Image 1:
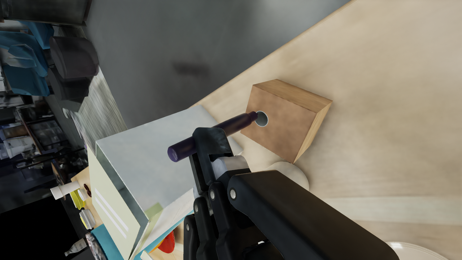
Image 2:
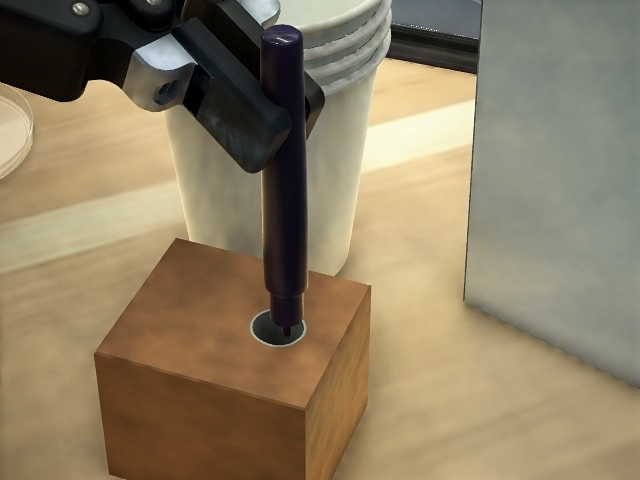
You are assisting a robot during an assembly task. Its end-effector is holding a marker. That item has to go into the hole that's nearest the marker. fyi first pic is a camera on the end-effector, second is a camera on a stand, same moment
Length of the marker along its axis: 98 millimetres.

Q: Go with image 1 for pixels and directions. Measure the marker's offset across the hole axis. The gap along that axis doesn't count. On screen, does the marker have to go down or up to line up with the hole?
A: Down

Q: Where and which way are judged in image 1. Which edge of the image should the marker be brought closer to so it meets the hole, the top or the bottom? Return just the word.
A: bottom

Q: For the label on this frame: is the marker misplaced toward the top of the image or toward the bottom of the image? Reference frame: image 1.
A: Top
